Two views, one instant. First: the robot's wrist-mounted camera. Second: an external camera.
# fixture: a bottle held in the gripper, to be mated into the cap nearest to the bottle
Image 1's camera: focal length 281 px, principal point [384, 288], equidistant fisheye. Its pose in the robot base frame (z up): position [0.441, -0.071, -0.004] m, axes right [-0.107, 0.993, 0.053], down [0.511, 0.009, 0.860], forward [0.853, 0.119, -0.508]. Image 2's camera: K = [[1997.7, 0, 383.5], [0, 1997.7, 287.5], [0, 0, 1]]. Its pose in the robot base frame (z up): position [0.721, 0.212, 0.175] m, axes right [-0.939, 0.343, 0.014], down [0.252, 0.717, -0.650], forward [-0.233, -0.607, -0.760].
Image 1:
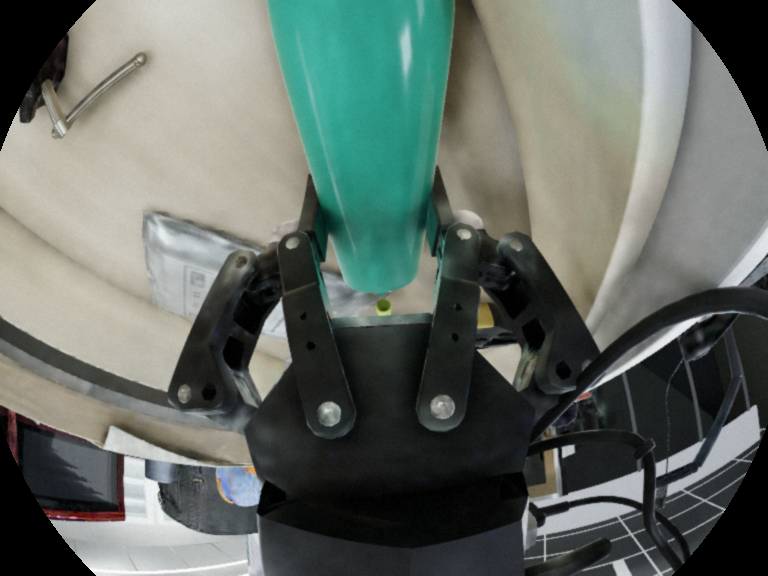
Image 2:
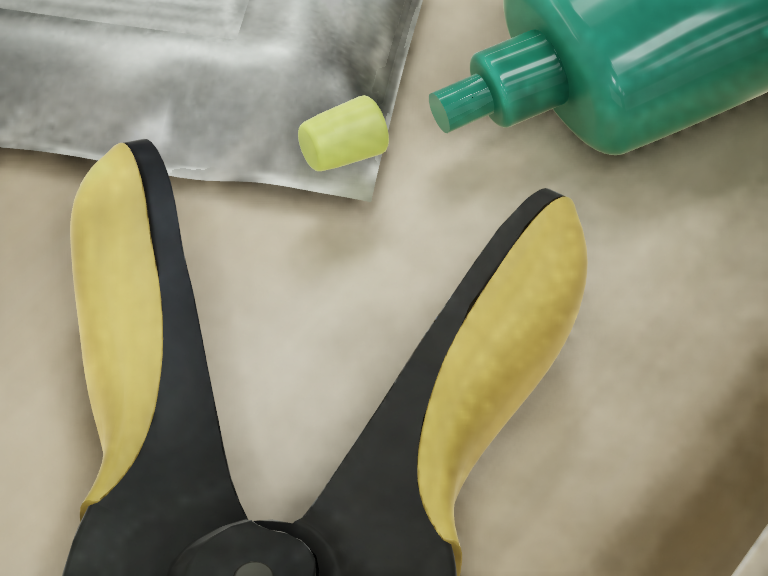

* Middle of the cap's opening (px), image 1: [383, 305]
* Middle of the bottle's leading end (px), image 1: [381, 290]
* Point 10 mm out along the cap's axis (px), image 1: [382, 298]
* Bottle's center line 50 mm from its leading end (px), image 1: [378, 251]
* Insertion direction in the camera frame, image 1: [0.05, 0.52, 0.85]
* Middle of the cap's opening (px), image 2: [375, 123]
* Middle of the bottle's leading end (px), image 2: [439, 113]
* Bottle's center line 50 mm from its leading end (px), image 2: [653, 20]
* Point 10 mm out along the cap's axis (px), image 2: [420, 107]
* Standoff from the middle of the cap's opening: 15 mm
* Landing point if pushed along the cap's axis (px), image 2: [374, 137]
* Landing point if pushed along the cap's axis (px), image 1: [382, 300]
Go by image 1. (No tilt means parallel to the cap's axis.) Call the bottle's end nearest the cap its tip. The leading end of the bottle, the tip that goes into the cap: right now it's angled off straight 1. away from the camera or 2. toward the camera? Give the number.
1
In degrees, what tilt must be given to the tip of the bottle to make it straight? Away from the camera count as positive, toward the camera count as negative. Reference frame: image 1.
-6.0°
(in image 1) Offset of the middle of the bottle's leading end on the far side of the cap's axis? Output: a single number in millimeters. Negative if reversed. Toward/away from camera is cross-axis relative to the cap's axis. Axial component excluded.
4
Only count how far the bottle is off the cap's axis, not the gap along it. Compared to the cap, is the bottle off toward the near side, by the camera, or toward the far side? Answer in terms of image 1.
Toward the far side, 4 mm.
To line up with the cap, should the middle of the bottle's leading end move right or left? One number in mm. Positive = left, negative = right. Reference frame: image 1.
0
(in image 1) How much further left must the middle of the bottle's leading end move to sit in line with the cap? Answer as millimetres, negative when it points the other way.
0
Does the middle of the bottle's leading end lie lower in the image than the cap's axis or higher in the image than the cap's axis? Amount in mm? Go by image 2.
Lower, 2 mm
